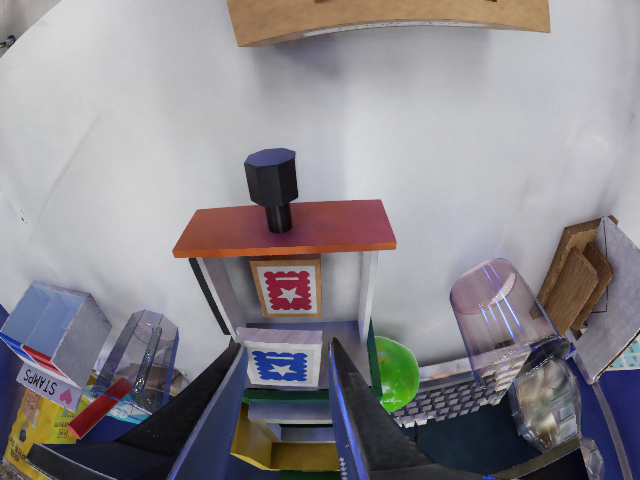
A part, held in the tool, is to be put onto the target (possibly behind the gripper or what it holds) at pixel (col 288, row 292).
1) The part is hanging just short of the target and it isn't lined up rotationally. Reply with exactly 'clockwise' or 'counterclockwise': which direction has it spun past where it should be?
clockwise
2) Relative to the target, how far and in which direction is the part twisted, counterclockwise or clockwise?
It's twisted 3° clockwise.
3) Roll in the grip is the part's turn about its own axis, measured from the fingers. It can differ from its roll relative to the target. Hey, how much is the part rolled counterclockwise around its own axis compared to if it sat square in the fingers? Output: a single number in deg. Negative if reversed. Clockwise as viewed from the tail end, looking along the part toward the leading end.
-1
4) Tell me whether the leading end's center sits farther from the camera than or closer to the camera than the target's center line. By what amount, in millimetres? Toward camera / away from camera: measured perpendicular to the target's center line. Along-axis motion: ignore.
Farther, 4.8 mm
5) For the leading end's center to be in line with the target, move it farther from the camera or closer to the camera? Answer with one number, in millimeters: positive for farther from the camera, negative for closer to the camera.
-4.8
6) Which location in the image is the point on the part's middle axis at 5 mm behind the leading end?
[281, 365]
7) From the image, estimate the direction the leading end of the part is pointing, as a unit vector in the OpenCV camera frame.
[-0.02, -0.63, 0.78]
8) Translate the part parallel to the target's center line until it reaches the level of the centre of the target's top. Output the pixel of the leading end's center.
[287, 298]
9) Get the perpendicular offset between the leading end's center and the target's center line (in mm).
4.8 mm
